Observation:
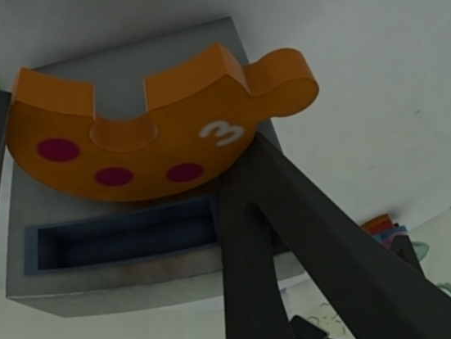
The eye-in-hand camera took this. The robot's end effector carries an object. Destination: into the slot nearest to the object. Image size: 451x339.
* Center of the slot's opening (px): [120, 238]
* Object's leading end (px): [163, 182]
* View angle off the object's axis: 30 degrees
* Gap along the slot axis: 2.2 mm
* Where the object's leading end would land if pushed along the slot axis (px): [165, 186]
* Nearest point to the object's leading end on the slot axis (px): [117, 235]
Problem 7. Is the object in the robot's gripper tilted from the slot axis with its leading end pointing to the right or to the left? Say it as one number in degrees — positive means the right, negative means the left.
2
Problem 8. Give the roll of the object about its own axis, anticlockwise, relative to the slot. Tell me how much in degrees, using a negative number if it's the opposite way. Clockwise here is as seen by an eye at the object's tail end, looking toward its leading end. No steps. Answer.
0
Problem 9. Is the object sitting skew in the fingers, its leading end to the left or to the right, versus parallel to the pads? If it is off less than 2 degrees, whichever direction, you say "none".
Right
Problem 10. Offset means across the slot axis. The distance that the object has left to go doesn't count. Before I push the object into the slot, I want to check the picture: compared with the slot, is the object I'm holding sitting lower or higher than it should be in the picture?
higher
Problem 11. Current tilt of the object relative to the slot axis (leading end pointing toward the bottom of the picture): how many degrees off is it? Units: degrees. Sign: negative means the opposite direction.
1
